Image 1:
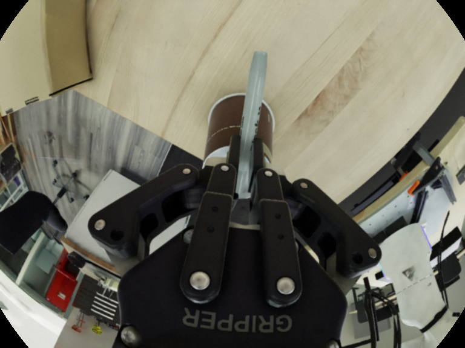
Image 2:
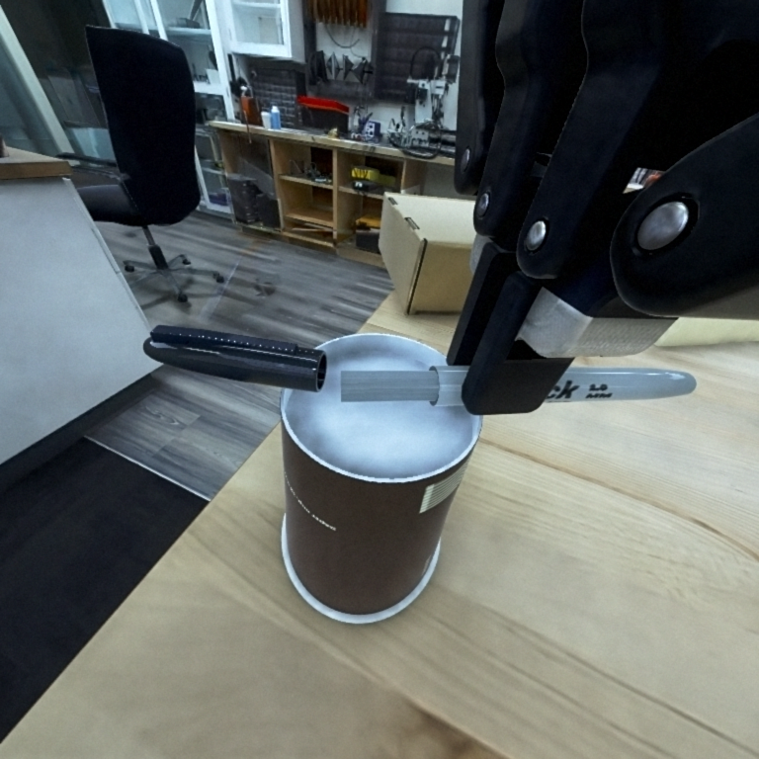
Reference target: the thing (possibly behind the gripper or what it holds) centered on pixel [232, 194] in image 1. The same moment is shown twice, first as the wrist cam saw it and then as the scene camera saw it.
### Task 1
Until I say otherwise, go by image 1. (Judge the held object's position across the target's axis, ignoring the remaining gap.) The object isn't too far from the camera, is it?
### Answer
Yes, it is.

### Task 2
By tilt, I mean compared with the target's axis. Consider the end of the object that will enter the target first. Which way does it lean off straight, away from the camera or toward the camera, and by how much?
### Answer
Away from the camera, 3.9°

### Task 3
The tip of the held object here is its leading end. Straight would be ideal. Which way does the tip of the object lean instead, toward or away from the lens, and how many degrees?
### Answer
Away from the lens, 3.9°

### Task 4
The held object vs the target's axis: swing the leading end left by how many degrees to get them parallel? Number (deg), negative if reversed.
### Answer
11.1

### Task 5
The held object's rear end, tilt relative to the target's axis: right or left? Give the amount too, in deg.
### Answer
Left, 11.1°
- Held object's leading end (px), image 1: (238, 189)
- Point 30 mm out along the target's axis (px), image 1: (243, 170)
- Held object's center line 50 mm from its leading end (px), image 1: (246, 141)
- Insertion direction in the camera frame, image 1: [-0.30, 0.72, 0.62]
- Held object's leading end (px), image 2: (341, 386)
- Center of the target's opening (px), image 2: (321, 371)
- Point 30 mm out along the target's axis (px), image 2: (425, 387)
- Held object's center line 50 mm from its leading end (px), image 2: (506, 385)
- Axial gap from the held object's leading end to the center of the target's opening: 6.3 mm
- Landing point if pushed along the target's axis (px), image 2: (318, 383)
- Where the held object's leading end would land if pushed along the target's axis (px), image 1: (236, 194)
